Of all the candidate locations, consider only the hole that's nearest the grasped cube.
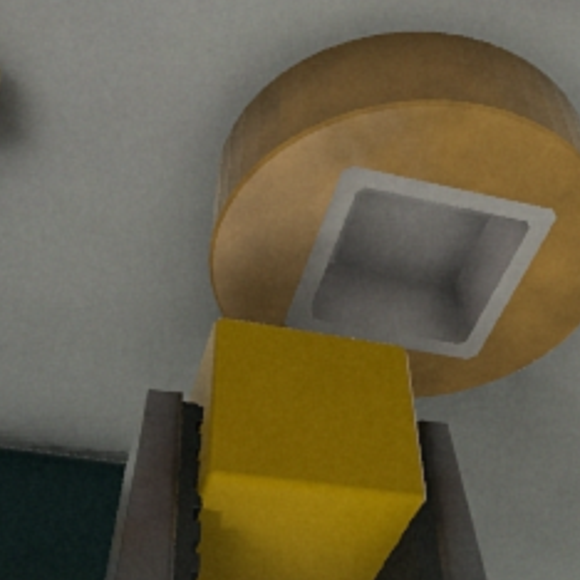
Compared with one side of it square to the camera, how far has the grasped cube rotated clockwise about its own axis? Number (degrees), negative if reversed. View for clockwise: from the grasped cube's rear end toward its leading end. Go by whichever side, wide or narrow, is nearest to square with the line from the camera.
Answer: +16
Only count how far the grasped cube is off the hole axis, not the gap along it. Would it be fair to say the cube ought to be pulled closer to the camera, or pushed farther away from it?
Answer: pushed
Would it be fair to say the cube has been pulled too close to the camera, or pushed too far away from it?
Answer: pulled
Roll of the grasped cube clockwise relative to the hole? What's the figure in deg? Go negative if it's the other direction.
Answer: 0
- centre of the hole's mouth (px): (415, 271)
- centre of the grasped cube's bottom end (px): (288, 390)
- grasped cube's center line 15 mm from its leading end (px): (289, 474)
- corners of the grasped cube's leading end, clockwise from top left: (216, 311), (408, 341), (348, 457), (175, 435)
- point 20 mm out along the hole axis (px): (427, 356)
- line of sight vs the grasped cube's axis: 52°
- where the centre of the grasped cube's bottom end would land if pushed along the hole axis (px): (288, 263)
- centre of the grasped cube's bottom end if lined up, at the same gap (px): (432, 397)
